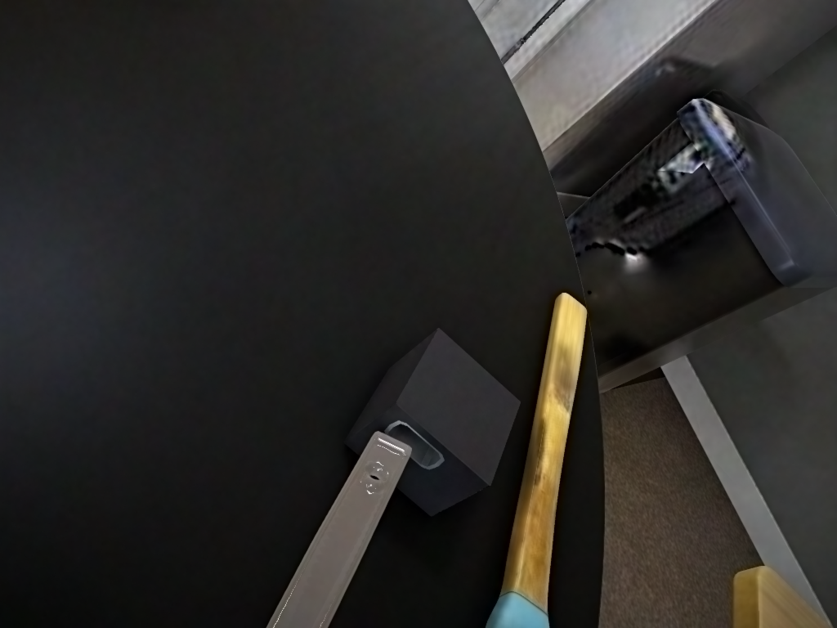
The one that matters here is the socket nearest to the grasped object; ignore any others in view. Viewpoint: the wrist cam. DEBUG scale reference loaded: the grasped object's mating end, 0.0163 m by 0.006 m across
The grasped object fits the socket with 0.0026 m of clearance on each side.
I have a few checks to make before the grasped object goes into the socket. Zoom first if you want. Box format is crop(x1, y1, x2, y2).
crop(290, 310, 520, 540)
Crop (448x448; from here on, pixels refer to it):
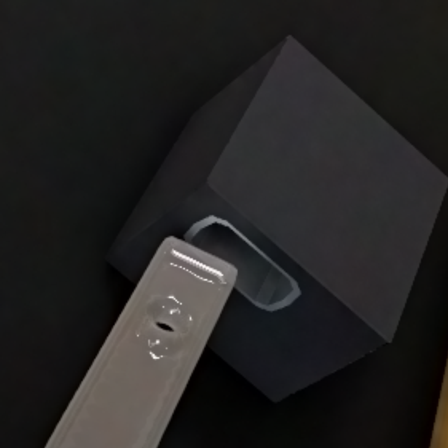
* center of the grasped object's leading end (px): (201, 257)
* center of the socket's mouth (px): (242, 264)
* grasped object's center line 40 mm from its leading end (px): (120, 406)
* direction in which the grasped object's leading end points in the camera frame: [0.30, -0.46, 0.83]
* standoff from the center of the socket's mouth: 3.1 mm
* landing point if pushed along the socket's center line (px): (207, 245)
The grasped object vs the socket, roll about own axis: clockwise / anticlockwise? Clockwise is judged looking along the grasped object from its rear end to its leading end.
anticlockwise
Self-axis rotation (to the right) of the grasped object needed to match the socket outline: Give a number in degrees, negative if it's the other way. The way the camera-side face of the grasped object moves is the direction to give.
22
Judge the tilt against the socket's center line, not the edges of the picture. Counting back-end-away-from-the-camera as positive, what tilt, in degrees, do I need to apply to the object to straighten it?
7 degrees
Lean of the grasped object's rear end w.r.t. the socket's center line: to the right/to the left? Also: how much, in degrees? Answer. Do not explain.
0 degrees
